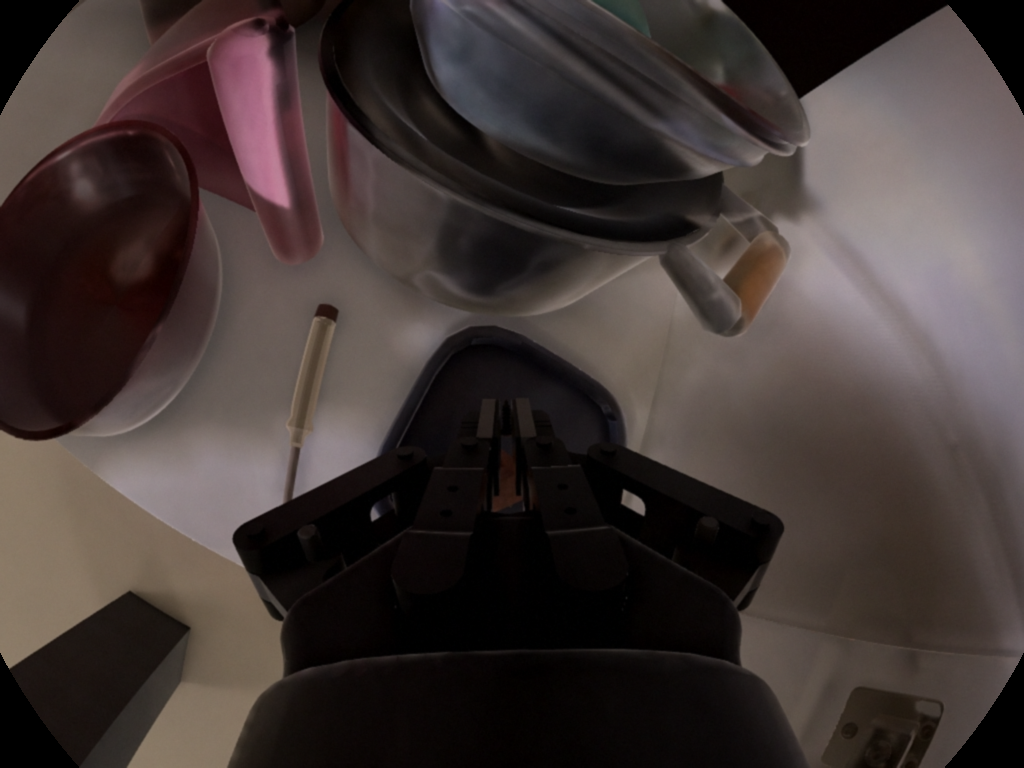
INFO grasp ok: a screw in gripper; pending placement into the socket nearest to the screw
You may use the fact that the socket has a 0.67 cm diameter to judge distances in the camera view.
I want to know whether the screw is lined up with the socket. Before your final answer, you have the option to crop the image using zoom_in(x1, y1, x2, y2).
zoom_in(440, 380, 550, 490)
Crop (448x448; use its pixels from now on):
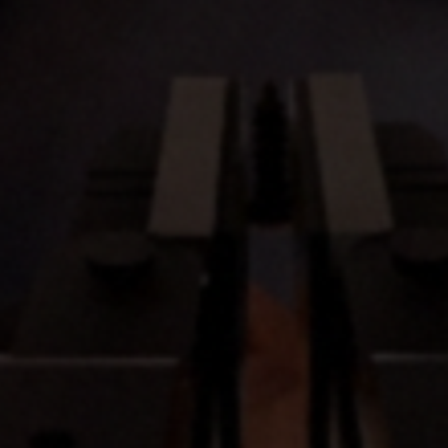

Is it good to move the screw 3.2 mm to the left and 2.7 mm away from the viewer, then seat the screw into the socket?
No. Swing the screw's rear end 15 deg toward the viewer, pivoting on its leading end. Then make that move, and slide it straight in.

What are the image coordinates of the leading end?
[271, 224]

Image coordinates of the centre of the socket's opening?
[241, 337]

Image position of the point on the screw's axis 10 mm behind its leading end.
[270, 126]

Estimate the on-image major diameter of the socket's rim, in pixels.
65

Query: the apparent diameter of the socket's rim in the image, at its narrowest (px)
37

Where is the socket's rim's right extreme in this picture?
[273, 337]

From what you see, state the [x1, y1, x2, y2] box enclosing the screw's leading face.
[241, 215, 302, 232]

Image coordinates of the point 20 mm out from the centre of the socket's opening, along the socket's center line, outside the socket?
[239, 173]

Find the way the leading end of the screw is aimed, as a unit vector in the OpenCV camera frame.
[0.01, 0.99, 0.15]

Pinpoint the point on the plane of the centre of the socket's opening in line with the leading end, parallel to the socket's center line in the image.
[271, 352]

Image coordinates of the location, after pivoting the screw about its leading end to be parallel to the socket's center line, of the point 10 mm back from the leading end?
[271, 135]
